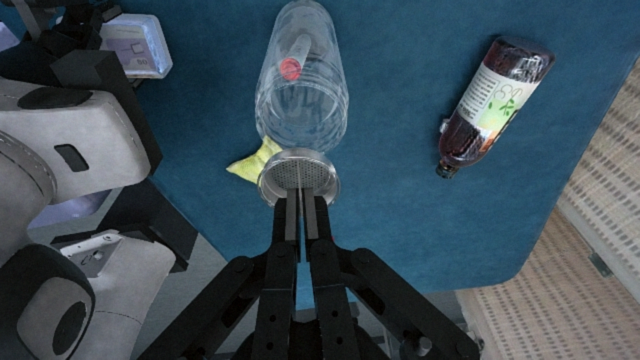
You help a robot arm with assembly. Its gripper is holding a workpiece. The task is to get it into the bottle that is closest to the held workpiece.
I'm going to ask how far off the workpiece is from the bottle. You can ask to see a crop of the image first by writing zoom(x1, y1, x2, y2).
zoom(230, 30, 440, 240)
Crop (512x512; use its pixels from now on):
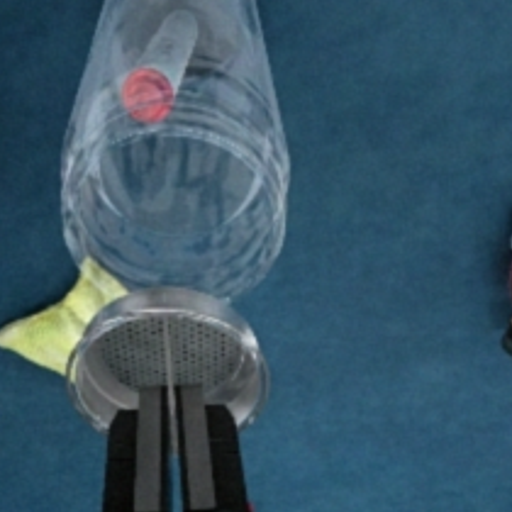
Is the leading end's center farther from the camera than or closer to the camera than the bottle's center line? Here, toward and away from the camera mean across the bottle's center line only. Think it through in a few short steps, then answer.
Leading end at (170, 351), bottle at (174, 231)
Gap along the axis ≈ 22.7 mm
Pushed straight in, it lands at (171, 297)
Its miss has a component of 66.0 px farther from the camera
Scale that way ≈ 2.94 px/mm
Offset = 66.0 / 2.94 = 22.4 mm
Final answer: Farther
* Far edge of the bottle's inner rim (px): (171, 309)
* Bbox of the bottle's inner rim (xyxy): [73, 137, 274, 309]
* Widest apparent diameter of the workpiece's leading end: 166 px
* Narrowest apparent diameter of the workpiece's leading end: 122 px
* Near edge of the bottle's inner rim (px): (177, 135)
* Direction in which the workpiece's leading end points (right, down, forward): [-0.02, -0.69, 0.72]
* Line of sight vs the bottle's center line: 33°
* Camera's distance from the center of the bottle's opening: 18.3 cm
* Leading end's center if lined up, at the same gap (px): (172, 284)
